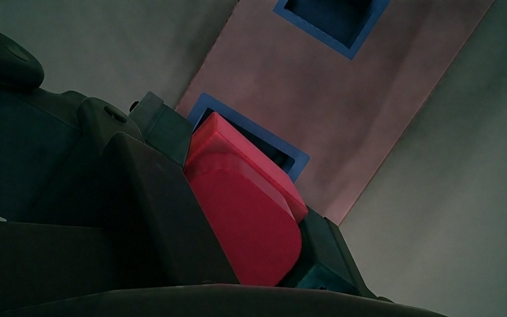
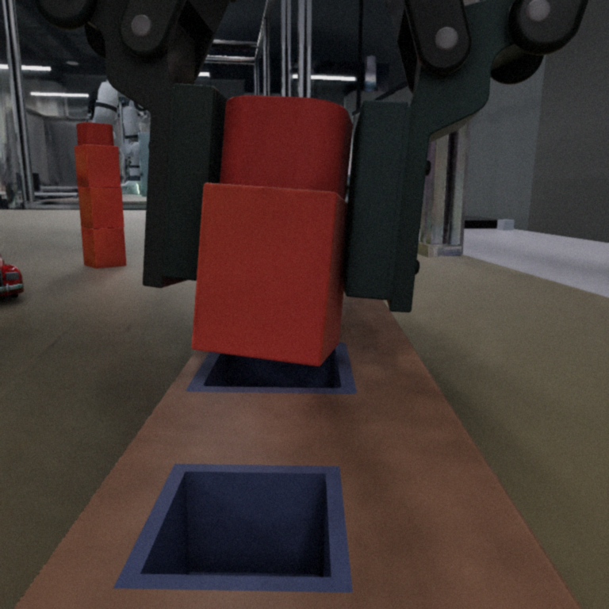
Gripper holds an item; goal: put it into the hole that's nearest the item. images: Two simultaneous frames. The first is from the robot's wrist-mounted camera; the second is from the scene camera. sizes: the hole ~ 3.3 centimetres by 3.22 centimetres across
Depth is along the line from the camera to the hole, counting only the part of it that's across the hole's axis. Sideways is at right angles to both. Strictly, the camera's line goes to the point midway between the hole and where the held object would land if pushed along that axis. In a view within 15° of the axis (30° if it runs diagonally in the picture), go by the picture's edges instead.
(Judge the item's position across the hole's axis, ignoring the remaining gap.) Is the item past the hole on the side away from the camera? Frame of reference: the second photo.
No
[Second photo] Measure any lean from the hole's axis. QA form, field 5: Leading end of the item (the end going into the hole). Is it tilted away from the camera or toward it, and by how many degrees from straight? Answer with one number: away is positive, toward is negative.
-7°
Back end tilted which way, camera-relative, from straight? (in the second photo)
Away from the camera.
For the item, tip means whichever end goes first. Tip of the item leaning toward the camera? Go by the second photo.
Yes
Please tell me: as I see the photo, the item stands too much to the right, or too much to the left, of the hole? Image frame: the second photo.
Too much to the left
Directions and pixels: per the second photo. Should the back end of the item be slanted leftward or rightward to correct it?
It should be slanted leftward.
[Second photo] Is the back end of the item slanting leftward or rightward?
It slants rightward.
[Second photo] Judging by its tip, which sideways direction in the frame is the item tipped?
Left
